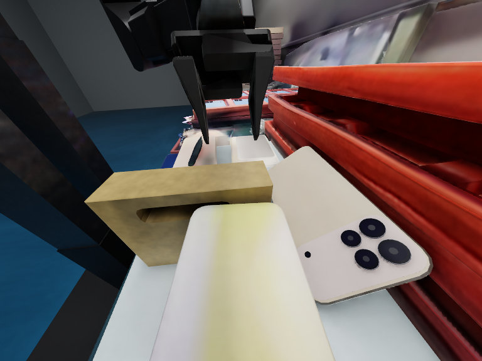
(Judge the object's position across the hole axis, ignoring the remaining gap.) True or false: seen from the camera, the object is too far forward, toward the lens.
True
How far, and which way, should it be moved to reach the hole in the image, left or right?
32.7 mm left
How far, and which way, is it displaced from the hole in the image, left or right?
32.7 mm right
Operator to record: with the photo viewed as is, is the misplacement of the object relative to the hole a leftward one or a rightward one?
Rightward
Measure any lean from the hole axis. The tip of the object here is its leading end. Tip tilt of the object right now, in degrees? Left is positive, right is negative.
-3°
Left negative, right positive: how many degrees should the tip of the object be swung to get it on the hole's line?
-3°
